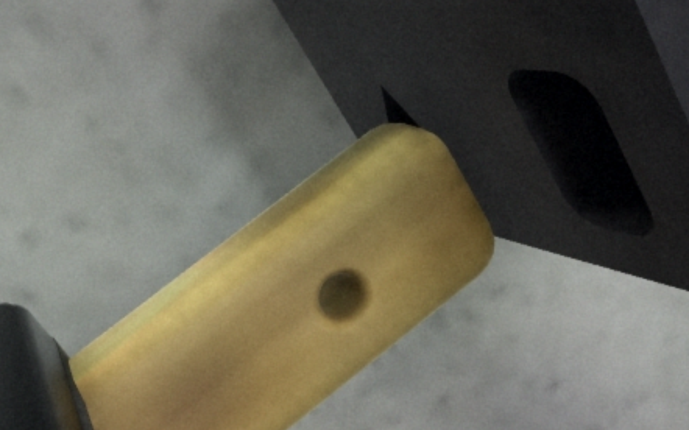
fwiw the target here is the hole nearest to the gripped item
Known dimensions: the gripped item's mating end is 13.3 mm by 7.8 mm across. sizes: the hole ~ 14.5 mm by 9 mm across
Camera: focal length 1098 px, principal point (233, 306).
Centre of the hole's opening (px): (580, 154)
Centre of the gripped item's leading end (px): (455, 180)
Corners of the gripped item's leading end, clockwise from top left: (394, 108), (442, 119), (516, 253), (465, 232)
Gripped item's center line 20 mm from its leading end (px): (244, 344)
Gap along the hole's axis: 5.9 mm
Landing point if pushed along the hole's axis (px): (509, 130)
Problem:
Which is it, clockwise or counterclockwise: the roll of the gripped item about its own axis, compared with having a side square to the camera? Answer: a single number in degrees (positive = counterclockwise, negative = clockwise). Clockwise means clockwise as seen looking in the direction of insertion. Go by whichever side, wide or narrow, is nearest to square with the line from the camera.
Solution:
-26
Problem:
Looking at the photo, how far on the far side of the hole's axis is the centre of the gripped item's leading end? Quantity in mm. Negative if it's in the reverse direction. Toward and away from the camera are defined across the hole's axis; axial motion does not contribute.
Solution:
5.3
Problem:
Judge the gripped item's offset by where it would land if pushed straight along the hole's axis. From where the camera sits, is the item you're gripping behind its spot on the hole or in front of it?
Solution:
Behind
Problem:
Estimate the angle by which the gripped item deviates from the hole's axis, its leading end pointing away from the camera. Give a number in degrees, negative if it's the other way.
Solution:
-4
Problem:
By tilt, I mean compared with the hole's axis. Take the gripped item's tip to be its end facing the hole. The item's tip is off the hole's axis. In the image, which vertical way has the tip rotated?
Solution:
Down
